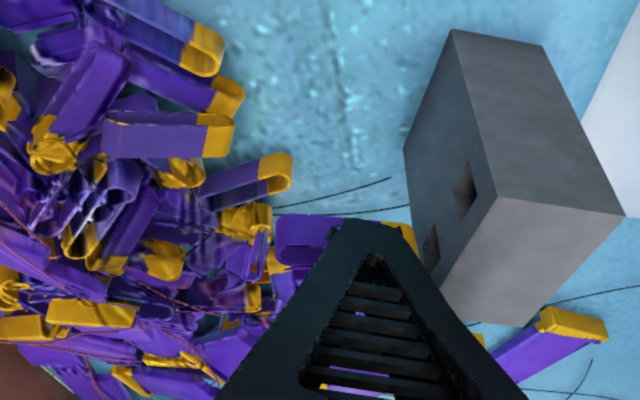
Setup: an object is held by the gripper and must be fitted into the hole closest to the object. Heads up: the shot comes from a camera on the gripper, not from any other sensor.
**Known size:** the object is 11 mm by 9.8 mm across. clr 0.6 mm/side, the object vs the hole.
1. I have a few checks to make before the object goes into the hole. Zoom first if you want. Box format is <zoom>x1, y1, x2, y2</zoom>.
<zoom>250, 160, 480, 390</zoom>
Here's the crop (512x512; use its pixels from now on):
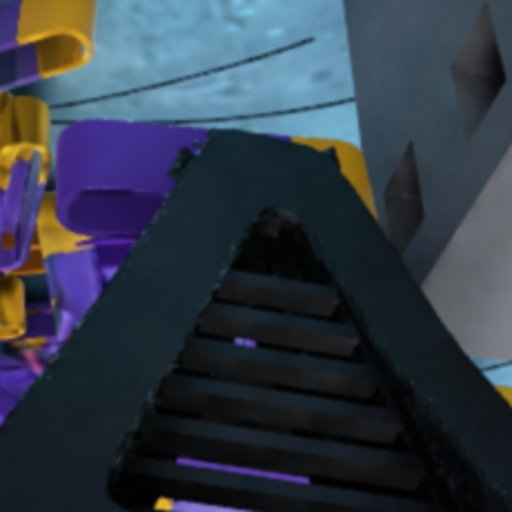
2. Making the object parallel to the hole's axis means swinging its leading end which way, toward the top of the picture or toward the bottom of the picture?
down
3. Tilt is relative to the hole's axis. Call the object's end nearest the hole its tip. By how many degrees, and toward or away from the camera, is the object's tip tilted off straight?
3 degrees, away from the camera.
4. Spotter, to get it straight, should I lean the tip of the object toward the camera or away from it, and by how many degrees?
Toward the camera, 3°
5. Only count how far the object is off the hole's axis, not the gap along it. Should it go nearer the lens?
Yes
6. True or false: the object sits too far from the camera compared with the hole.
True
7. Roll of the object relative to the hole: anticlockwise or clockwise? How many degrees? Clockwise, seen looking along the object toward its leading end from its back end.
anticlockwise, 1 deg
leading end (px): [369, 199]
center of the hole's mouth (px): [402, 204]
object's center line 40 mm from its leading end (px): [57, 173]
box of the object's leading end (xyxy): [354, 149, 386, 251]
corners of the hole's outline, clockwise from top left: [411, 138], [424, 217], [393, 269], [383, 192]
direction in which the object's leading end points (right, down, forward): [0.98, 0.09, 0.17]
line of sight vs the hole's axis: 71 deg
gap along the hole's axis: 3 mm
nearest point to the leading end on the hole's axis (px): [377, 200]
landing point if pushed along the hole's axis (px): [394, 203]
